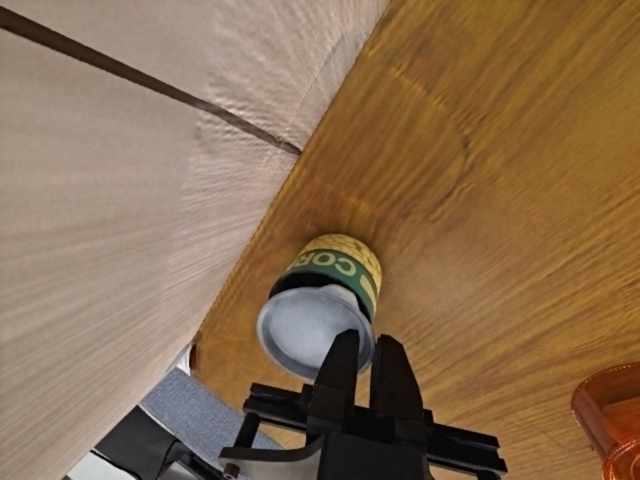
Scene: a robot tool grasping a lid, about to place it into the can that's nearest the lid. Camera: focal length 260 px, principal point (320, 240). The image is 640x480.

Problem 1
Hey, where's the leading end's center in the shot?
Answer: (316, 329)
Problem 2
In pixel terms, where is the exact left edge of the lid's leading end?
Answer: (269, 309)
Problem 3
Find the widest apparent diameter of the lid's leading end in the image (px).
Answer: 103
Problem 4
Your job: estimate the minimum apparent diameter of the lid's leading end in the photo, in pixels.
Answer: 78
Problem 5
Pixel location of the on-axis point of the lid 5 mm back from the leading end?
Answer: (314, 336)
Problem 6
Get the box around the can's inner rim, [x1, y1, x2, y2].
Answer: [270, 272, 369, 357]
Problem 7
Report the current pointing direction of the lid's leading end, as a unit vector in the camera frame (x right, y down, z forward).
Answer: [0.20, -0.39, 0.90]
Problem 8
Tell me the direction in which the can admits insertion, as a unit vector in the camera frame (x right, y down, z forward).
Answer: [0.30, -0.40, 0.86]
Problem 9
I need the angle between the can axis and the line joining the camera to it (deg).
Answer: 45
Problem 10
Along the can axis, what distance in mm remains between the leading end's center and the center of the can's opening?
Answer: 6.3 mm
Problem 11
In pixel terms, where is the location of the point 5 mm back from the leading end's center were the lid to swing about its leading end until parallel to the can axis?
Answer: (313, 336)
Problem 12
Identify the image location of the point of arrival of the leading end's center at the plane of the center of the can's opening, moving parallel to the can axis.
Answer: (320, 322)
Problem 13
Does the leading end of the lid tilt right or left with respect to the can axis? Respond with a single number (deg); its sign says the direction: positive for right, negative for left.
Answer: -5
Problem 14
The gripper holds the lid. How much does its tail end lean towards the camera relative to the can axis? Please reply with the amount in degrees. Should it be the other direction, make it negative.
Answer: 3
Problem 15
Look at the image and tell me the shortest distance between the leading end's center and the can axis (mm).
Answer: 3.6
